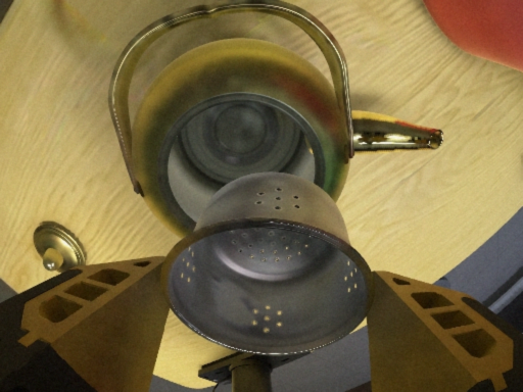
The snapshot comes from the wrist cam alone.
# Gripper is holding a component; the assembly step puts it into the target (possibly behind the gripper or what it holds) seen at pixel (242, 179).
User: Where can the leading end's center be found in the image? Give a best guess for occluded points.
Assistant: [272, 232]
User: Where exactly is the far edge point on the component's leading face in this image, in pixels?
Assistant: [276, 277]
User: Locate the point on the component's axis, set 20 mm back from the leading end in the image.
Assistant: [270, 263]
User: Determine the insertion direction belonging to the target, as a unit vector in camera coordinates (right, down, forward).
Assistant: [-0.08, -0.49, 0.87]
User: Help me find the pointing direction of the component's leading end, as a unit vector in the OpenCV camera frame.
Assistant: [0.08, -0.49, 0.87]
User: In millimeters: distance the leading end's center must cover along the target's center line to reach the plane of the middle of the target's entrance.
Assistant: 14 mm
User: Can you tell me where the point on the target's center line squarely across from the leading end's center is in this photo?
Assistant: [243, 194]
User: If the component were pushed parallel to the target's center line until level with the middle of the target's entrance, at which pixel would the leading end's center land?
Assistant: [269, 215]
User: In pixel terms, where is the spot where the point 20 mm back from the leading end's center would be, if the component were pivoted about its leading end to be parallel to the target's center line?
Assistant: [277, 263]
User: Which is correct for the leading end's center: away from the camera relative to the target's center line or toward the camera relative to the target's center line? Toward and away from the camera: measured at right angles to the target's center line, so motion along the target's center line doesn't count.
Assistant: Away
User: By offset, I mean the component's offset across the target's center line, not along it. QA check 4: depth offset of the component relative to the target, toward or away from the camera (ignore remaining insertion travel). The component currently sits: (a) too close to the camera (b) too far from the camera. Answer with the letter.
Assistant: b
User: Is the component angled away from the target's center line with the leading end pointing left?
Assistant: No
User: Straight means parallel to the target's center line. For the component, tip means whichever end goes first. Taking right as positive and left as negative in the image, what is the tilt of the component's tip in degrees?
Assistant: 9°
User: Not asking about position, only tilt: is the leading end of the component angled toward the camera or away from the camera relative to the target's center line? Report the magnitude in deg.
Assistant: 1° away
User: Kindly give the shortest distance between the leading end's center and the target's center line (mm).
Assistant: 24
